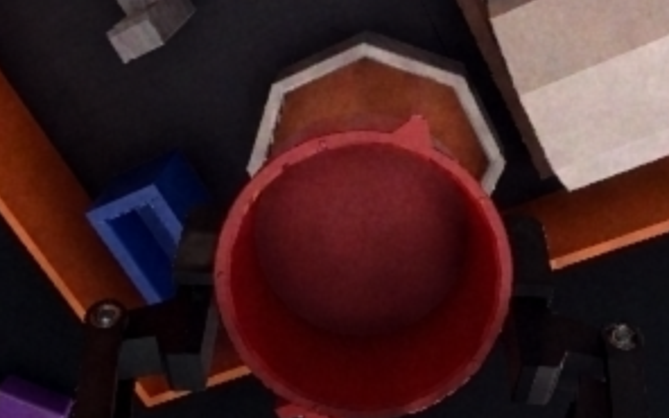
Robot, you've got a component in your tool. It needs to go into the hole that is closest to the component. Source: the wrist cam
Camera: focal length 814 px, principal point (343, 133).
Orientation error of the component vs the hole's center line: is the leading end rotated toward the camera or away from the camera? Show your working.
Leading end at (361, 229)
30 mm back along its center line: (362, 261)
If it were straight, that would be at (346, 306)
The difference has a component of 41.6 px toward the camera
At about 4.02 px/mm, that's 41.6 / 4.02 = 10.3 mm
Its back end leans asin(10.3 / 30) = 20° that way, so its leading end points away from the camera
Final answer: away
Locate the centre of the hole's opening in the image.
(373, 167)
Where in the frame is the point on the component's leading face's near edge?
(381, 113)
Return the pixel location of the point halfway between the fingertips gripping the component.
(362, 251)
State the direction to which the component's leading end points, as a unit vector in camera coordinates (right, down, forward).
[0.01, -0.10, 0.99]
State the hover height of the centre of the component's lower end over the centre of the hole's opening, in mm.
32.7 mm
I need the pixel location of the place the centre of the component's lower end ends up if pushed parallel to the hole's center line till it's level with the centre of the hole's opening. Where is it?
(373, 166)
